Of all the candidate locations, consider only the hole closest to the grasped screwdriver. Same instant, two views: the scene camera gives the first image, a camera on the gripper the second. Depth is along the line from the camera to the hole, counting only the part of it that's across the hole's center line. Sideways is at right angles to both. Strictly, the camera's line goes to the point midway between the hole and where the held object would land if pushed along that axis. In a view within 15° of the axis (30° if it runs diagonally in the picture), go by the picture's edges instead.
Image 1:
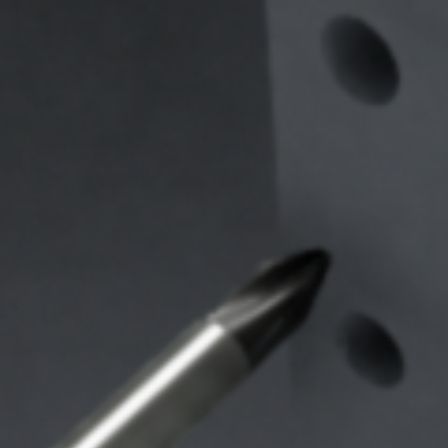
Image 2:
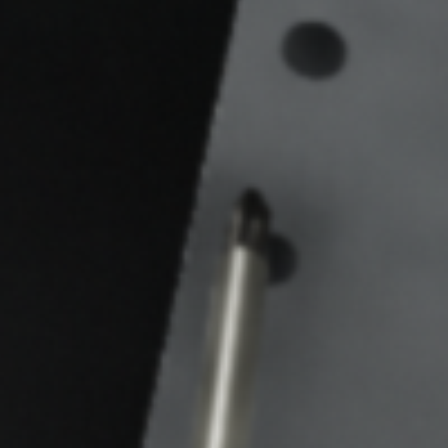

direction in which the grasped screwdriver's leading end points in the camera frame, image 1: [0.54, -0.58, 0.61]

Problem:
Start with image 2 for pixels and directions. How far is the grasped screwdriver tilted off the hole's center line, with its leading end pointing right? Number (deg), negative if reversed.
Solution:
-4

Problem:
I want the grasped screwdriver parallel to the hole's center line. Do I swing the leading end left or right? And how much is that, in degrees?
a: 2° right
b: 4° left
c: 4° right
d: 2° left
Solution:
c

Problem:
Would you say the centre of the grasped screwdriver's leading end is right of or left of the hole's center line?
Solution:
left
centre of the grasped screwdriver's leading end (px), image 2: (252, 192)
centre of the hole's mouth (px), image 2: (266, 258)
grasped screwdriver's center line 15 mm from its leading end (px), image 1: (200, 368)
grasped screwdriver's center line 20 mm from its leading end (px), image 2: (236, 314)
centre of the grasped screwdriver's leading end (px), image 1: (325, 255)
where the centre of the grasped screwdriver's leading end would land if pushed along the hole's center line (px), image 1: (335, 248)
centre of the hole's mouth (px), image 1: (368, 349)

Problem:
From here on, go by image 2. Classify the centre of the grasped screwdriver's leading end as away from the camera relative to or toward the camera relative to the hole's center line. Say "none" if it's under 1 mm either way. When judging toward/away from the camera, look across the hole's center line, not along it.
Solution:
toward
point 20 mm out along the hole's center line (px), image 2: (238, 381)
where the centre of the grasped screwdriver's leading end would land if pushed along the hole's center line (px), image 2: (253, 186)
